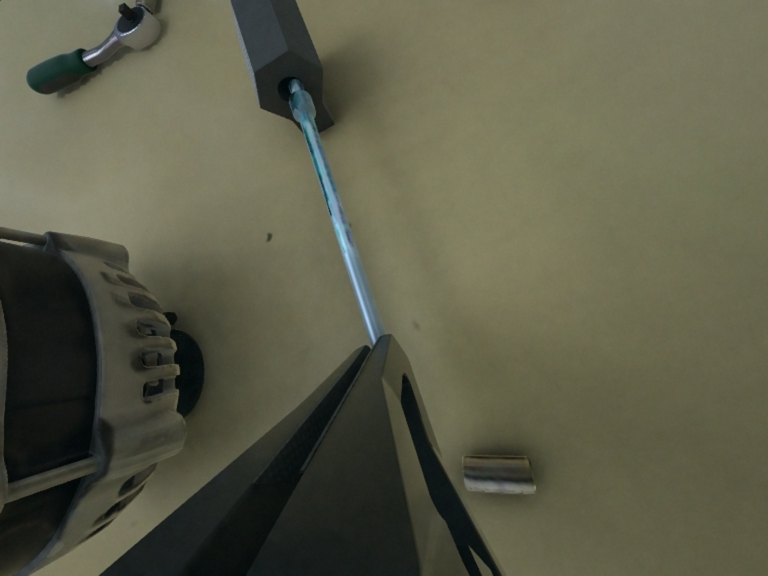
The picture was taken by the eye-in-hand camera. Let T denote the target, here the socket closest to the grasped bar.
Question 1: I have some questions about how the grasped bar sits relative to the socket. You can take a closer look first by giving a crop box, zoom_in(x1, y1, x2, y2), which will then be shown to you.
zoom_in(220, 10, 350, 140)
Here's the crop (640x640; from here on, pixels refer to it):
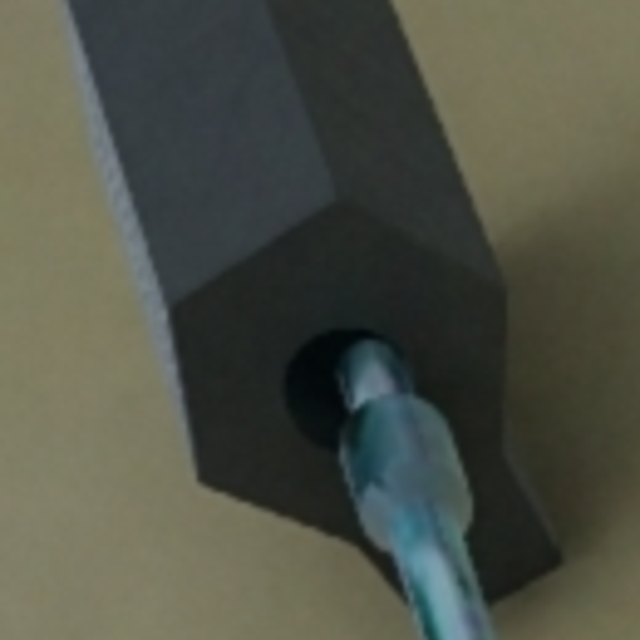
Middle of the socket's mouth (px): (351, 393)
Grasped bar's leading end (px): (369, 365)
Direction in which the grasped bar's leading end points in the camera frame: [-0.32, -0.92, 0.24]
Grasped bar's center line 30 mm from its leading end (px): (450, 614)
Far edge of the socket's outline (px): (372, 451)
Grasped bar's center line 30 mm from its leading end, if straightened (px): (458, 609)

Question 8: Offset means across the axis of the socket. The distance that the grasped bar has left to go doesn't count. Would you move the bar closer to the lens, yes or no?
No

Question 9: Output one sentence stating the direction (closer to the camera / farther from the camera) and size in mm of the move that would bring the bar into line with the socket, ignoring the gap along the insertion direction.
Move it 3.1 mm farther from the camera.
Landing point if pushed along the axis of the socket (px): (366, 356)
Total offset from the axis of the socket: 4.0 mm
